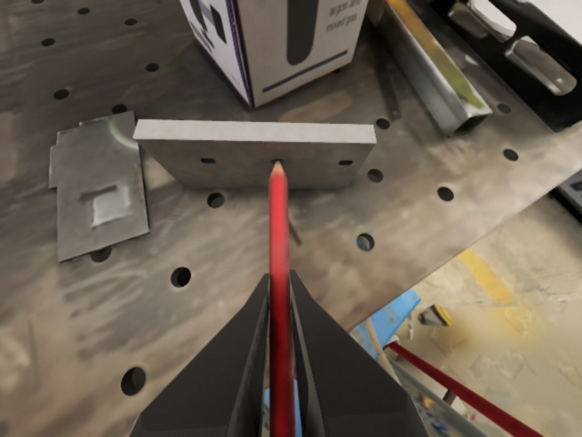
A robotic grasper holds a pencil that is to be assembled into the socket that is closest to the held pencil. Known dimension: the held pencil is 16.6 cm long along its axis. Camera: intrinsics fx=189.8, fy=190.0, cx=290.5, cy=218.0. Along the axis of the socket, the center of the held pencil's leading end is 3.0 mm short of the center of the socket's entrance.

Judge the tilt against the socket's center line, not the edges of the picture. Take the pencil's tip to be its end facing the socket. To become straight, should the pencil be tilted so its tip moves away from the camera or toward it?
It should be tilted so its tip moves away from the camera.
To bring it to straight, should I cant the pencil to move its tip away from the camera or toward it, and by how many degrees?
Tip away from the camera, 2°
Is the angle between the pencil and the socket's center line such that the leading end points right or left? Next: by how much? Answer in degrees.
Left, 1 deg
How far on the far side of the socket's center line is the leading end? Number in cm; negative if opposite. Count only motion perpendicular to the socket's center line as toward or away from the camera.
-0.46
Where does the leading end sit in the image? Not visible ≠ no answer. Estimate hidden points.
(277, 161)
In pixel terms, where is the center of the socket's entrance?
(278, 161)
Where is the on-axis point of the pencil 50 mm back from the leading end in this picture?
(279, 228)
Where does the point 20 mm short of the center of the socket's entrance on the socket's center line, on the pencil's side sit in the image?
(277, 185)
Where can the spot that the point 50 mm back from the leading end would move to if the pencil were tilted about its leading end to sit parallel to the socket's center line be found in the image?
(277, 227)
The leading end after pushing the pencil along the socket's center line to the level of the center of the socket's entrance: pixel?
(277, 158)
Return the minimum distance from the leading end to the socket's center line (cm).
0.46 cm
